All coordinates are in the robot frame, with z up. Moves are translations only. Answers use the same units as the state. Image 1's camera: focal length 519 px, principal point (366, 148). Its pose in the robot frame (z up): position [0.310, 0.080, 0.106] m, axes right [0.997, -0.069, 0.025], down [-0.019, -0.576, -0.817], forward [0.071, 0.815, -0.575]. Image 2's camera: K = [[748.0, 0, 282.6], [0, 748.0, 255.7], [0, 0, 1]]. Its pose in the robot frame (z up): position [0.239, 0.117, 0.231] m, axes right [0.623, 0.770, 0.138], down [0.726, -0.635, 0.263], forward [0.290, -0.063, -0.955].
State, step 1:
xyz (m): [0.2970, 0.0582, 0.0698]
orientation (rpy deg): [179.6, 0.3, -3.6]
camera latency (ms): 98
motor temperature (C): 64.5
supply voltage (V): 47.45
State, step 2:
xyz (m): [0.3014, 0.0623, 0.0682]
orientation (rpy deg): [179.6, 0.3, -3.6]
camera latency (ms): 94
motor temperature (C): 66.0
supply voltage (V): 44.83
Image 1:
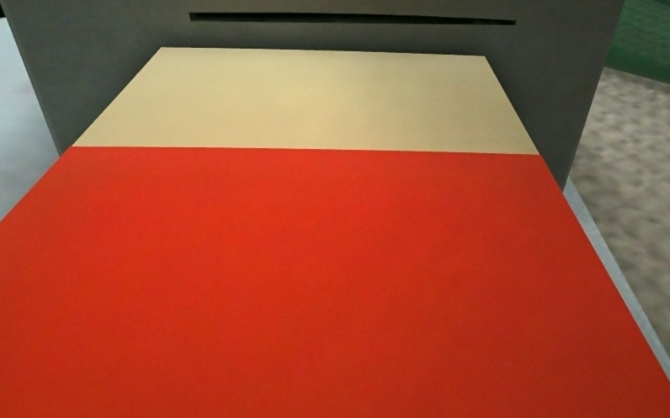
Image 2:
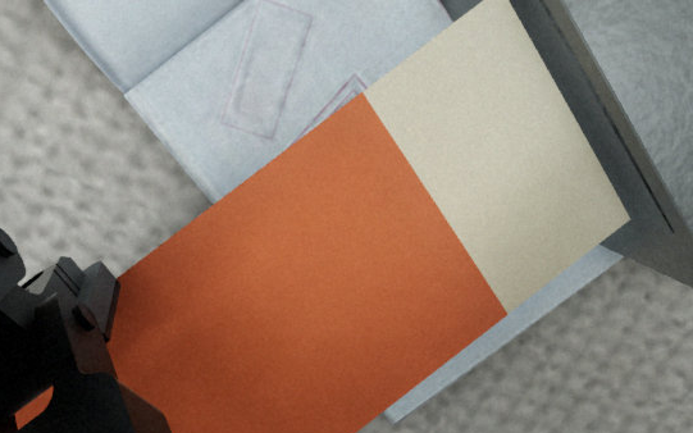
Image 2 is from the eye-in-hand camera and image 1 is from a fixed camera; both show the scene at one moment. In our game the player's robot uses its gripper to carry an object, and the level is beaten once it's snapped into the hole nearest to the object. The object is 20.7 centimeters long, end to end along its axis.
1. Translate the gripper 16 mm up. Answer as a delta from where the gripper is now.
[0.0000, 0.0000, 0.0160]
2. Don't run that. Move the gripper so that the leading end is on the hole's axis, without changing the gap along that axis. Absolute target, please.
[0.3078, 0.0620, 0.0739]
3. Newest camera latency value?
94 ms
